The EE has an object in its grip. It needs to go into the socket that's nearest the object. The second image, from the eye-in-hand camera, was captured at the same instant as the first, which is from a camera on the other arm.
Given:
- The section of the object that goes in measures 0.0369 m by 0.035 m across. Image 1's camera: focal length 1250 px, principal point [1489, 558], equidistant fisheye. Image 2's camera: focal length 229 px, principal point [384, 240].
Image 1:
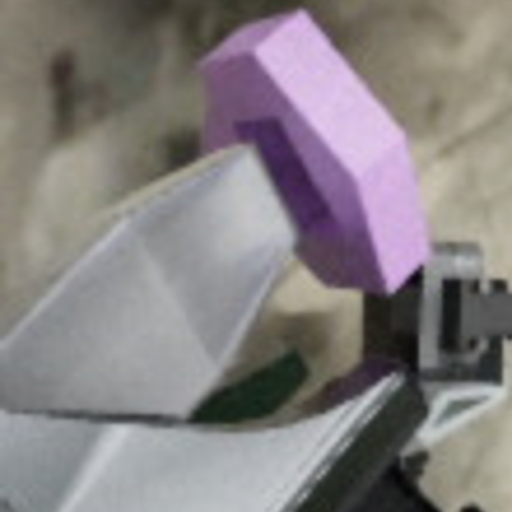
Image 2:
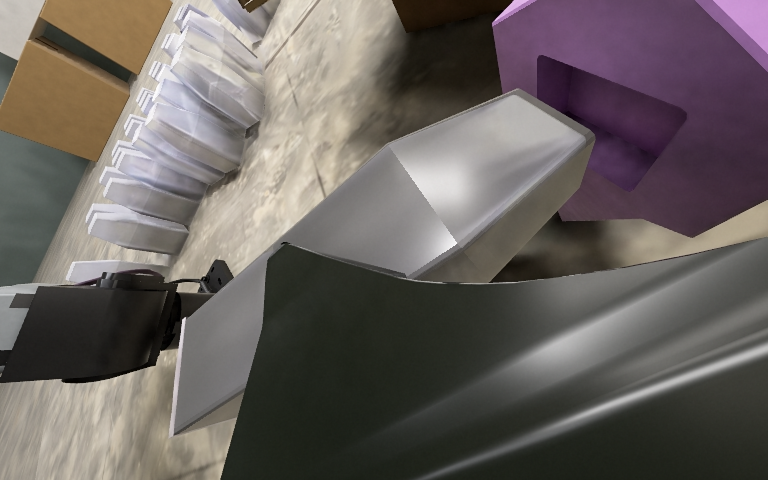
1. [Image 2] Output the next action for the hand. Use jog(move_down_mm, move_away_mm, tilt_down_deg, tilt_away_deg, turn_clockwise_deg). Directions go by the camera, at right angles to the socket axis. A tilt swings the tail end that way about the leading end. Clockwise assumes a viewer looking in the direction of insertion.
jog(4.5, 0.2, 4, 1, 2)
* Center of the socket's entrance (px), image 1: [287, 180]
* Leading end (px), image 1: [259, 193]
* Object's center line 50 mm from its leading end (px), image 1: [129, 317]
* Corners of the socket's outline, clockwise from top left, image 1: [230, 123], [279, 116], [349, 240], [296, 236]
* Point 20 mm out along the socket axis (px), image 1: [238, 229]
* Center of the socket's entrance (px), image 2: [586, 127]
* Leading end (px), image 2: [548, 140]
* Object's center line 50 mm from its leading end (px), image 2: [426, 226]
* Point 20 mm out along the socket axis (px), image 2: [530, 171]
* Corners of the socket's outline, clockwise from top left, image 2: [536, 52], [692, 112], [630, 193], [537, 135]
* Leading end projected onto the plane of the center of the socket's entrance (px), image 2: [576, 117]
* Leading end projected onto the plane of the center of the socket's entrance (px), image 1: [283, 168]

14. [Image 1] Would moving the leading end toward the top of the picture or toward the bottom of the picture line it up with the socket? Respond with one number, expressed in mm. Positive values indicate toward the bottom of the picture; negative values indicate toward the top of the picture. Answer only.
3

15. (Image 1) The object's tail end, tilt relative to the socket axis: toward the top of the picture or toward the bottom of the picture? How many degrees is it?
Up, 2.6°

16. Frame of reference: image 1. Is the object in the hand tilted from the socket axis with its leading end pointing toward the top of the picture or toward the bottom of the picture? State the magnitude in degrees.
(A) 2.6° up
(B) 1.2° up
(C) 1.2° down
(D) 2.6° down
D

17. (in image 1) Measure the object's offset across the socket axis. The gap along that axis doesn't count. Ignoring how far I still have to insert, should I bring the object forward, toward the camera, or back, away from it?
I should bring it back.
